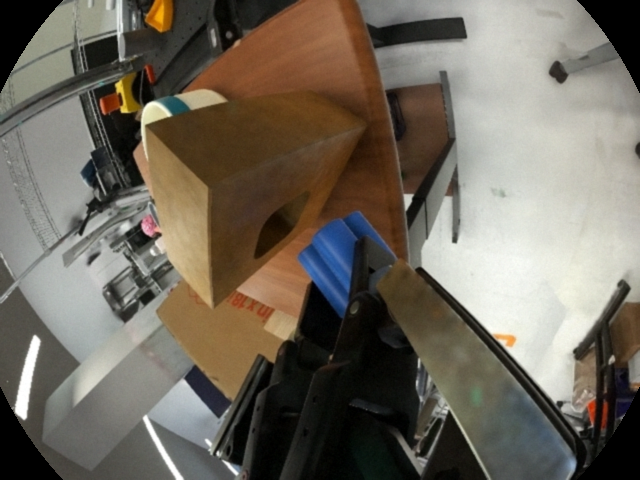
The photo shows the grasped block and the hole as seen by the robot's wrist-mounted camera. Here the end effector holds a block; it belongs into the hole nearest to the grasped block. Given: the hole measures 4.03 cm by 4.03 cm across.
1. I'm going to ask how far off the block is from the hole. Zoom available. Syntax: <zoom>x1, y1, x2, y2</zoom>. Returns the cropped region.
<zoom>220, 140, 380, 300</zoom>
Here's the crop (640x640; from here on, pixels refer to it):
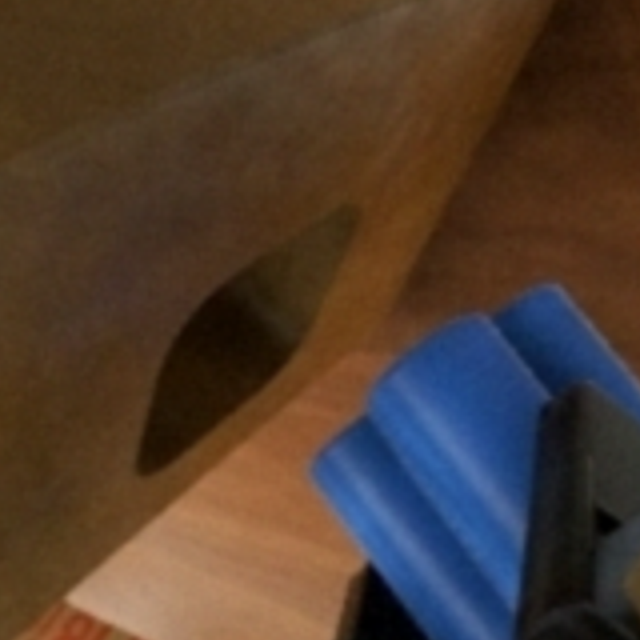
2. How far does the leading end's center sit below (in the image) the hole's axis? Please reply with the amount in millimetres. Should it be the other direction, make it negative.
-12.2
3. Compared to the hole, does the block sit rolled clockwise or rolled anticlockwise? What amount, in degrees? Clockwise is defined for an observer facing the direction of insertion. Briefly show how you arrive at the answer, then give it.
Across its leading end, its midline runs from (373, 447) to (504, 297)
Matched to the hole, that would run from (381, 443) to (496, 301)
So it's rolled about 5° clockwise
=> 5° clockwise
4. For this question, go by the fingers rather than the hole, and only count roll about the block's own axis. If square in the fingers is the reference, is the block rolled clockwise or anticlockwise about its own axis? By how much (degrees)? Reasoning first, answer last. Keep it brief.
Across its leading end, its midline runs from (373, 447) to (504, 297)
Square in the fingers, that would run from (360, 453) to (517, 293)
So it's rolled about 10° anticlockwise
=> 10° anticlockwise
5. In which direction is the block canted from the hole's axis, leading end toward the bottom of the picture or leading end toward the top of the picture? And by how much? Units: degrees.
13° up
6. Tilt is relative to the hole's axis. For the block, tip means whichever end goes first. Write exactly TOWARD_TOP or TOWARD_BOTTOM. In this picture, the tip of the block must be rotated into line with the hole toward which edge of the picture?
TOWARD_BOTTOM
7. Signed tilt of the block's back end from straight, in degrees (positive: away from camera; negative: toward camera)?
-5°
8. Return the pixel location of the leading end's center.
(433, 379)
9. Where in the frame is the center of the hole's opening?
(248, 342)
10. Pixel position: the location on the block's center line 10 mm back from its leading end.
(478, 437)
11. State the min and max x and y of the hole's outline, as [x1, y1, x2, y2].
[125, 180, 379, 501]
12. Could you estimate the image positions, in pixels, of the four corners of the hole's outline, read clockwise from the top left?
(173, 315), (379, 180), (297, 361), (125, 501)
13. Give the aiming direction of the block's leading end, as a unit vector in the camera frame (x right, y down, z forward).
[-0.59, -0.78, 0.22]
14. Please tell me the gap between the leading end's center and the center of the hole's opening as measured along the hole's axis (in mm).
22.6
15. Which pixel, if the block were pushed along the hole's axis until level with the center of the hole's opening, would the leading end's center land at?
(307, 276)
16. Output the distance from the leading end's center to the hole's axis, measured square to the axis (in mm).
12.3
